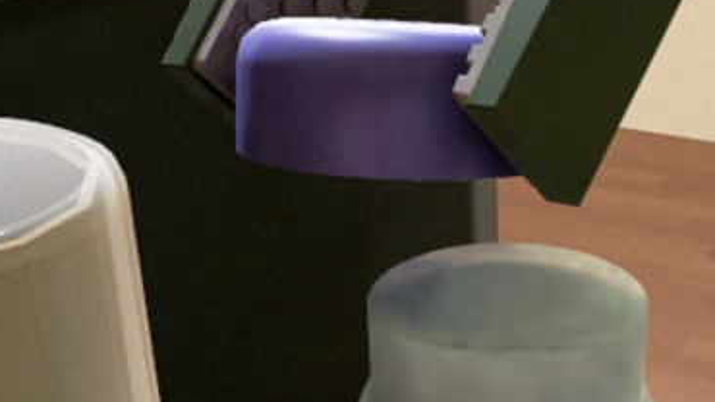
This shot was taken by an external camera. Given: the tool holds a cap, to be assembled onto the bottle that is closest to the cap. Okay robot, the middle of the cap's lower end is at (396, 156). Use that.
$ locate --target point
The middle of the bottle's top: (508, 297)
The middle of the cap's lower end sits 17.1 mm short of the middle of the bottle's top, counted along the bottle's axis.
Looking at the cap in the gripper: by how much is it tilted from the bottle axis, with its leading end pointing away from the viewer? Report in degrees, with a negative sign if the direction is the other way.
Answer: -12

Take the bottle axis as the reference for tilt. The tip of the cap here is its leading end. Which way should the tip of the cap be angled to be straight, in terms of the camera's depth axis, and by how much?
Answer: Away from the camera, 12°

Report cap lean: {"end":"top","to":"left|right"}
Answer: {"end":"top","to":"right"}

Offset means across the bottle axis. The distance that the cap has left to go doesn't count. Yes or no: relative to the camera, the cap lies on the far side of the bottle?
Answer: Yes

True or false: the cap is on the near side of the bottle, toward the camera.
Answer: False

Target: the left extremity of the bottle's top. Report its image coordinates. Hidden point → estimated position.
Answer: (366, 299)

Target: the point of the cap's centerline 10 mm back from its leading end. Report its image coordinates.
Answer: (398, 81)

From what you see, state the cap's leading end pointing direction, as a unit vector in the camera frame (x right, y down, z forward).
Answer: [-0.05, 0.97, 0.25]

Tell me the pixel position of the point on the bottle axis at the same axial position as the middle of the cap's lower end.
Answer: (508, 177)

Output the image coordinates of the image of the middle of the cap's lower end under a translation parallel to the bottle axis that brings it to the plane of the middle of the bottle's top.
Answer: (400, 272)

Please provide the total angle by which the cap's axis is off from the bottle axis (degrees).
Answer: 12

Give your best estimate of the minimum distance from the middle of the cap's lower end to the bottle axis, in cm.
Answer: 1.71
